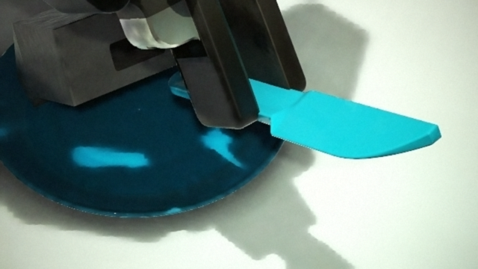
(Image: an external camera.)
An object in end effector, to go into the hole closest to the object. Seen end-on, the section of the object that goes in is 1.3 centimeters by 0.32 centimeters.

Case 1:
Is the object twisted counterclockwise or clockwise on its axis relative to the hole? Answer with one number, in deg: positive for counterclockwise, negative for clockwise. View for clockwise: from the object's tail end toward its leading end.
11
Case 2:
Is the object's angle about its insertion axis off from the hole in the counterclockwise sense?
Yes.
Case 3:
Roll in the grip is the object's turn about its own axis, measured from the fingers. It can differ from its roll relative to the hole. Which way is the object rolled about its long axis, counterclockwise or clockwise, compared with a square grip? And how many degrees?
Counterclockwise, 6°
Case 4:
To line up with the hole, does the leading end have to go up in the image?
Yes
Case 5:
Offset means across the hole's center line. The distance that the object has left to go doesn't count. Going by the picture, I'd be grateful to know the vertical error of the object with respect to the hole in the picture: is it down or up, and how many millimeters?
Down, 6.1 mm
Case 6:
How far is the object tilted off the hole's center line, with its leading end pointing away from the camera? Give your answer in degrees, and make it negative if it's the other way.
-2
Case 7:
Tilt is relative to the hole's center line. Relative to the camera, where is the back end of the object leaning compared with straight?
Away from the camera
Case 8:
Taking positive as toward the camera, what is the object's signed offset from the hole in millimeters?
+0.7 mm
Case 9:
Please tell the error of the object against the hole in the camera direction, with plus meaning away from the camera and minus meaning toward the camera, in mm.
-0.7 mm
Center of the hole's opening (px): [137, 48]
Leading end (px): [178, 76]
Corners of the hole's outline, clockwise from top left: [108, 44], [159, 25], [166, 52], [115, 72]
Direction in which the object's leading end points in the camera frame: [-0.58, -0.20, 0.79]
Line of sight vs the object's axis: 34°
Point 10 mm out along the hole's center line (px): [154, 51]
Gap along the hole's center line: 27.1 mm
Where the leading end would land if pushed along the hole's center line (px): [132, 67]
